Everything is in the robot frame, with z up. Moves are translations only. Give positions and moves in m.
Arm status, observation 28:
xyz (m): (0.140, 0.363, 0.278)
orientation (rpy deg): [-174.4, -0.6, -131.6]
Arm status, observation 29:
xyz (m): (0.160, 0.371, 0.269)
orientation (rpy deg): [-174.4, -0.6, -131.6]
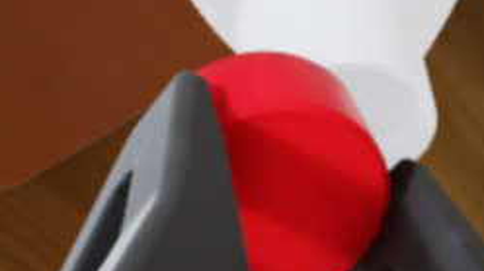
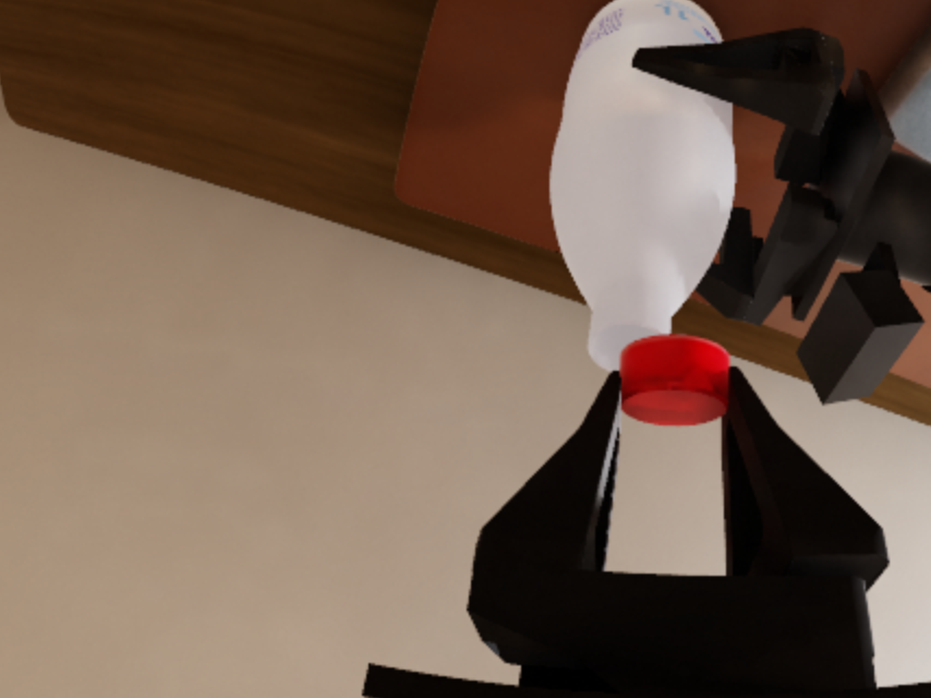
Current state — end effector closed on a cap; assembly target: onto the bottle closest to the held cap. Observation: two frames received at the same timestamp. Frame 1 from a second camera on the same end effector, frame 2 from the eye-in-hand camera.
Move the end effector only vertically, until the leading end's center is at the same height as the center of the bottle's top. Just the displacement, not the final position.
(0.000, 0.000, -0.007)
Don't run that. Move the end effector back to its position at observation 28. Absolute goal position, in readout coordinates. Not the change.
(0.140, 0.363, 0.278)
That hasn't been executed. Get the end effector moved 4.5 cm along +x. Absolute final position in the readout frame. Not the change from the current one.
(0.205, 0.371, 0.269)
